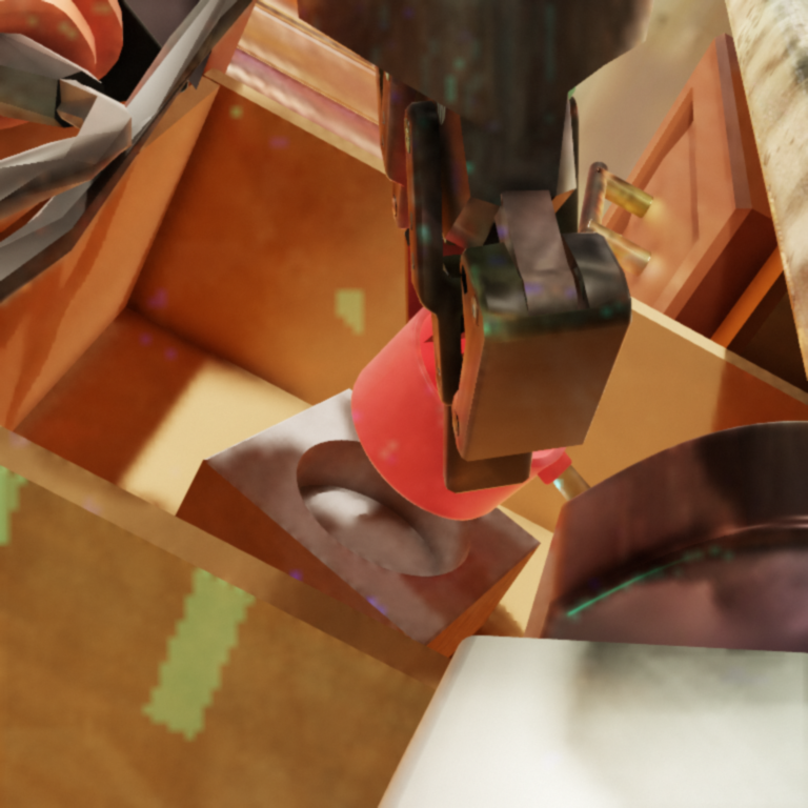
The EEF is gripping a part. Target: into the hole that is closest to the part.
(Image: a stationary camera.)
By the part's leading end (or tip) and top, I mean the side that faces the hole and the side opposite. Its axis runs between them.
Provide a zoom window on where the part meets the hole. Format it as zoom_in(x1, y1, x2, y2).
zoom_in(190, 280, 550, 640)
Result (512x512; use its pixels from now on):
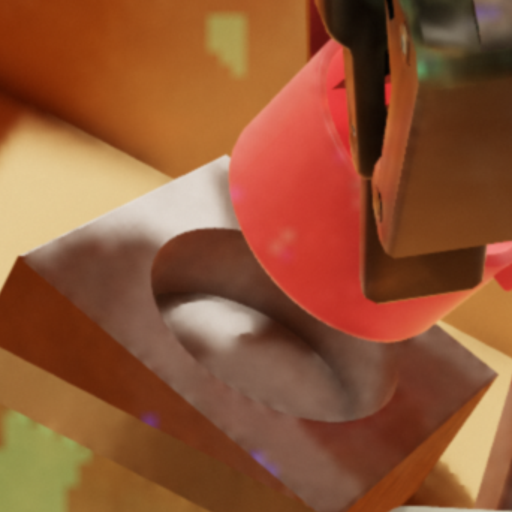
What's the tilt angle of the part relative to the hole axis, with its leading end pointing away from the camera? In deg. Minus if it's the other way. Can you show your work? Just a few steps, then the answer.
If it were straight, the part would be seen about 60° from end-on
It's seen about 54° from end-on
Its top leans 60 - 54 = 6° closer to the camera, so its leading end points farther from the camera
Answer: 6
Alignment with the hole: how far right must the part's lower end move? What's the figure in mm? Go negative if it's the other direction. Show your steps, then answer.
Leading end at (331, 232), hole at (277, 320)
Gap along the axis ≈ 24.1 mm
Pushed straight in, it lands at (277, 320)
Its miss has a component of 0.8 px right
Scale that way ≈ 4.96 px/mm
Offset = 0.8 / 4.96 = 0.2 mm
Answer: -0.2
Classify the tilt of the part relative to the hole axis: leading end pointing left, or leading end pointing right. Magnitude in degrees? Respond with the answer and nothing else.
Left, 13 degrees
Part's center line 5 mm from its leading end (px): (347, 218)
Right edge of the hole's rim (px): (394, 392)
